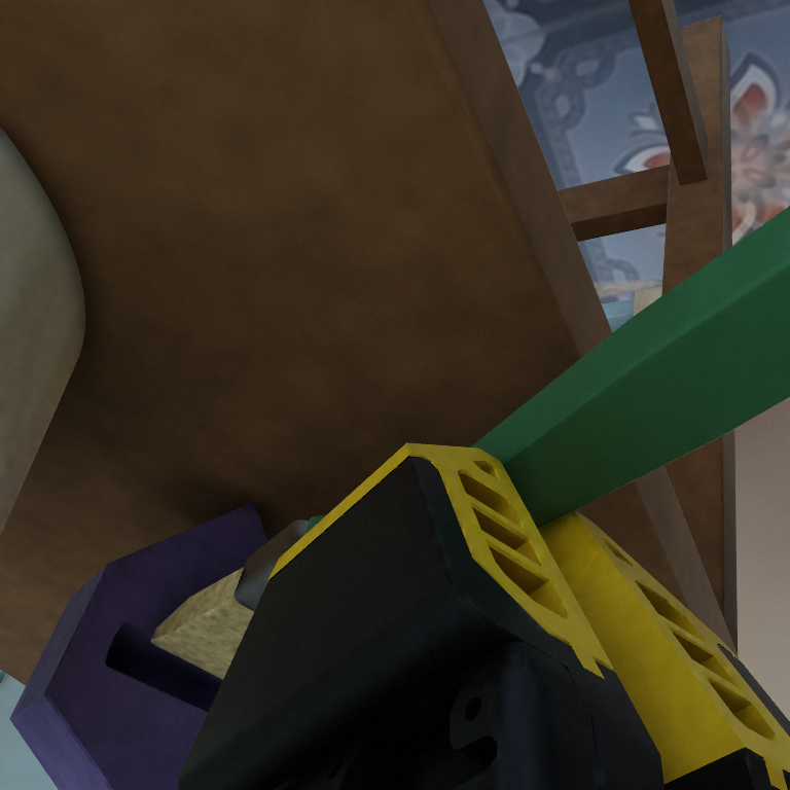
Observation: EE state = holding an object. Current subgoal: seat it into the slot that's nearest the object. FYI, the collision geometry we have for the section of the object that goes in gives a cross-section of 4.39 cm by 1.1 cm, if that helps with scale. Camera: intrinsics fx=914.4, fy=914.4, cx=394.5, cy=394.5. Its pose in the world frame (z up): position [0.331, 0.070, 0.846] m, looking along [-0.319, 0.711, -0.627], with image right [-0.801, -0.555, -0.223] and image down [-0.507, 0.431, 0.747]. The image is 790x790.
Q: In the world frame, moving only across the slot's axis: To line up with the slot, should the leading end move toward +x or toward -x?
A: +x
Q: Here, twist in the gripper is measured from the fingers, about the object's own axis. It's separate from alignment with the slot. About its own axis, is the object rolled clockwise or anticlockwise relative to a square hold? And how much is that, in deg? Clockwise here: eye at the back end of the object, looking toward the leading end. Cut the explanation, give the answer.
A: Clockwise, 2°
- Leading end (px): (221, 669)
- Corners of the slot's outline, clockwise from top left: (122, 619), (265, 687), (251, 731), (102, 663)
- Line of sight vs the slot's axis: 25°
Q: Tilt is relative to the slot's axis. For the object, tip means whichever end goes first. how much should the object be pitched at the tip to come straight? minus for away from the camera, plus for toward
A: -3°
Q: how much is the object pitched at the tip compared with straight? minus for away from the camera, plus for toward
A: +3°
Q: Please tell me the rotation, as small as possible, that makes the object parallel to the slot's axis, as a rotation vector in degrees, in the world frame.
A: [-4, 0, 0]
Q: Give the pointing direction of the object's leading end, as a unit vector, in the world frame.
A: [0.00, 1.00, 0.07]
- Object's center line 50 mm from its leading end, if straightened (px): (309, 624)
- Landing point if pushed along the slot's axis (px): (217, 672)
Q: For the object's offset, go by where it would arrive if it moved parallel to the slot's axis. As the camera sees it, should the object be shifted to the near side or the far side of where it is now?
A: the near side
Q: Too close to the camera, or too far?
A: Too far.
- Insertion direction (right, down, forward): [-0.56, 0.43, 0.71]
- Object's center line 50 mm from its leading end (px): (312, 611)
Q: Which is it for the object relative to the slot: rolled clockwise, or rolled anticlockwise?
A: Clockwise
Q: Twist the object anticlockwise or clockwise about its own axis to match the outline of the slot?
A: Anticlockwise
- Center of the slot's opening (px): (187, 676)
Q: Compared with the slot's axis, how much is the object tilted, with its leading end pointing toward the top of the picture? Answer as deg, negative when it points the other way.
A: -3
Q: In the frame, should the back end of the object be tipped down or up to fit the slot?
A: down
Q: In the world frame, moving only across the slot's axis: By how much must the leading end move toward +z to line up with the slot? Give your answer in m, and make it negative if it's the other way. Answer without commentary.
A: 0.0046
